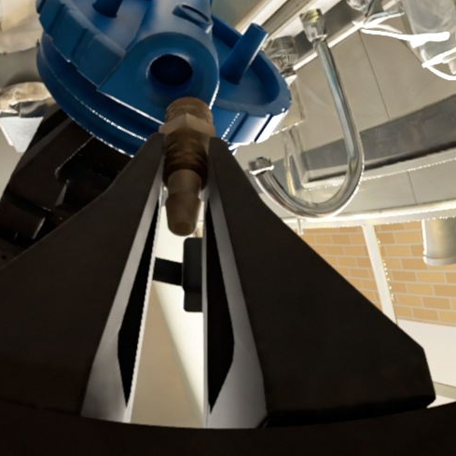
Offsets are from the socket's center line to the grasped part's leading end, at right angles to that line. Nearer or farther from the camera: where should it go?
nearer
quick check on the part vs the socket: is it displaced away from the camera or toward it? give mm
away from the camera, 9 mm
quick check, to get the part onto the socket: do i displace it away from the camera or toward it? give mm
toward the camera, 9 mm
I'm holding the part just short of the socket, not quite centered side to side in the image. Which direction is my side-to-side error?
Rightward.
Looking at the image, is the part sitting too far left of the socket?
No
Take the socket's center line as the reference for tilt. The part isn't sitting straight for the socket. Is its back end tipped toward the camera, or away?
Away
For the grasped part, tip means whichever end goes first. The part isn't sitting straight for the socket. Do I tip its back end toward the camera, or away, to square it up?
Toward
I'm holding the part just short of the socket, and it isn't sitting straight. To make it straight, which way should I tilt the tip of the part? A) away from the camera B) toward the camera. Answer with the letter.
A
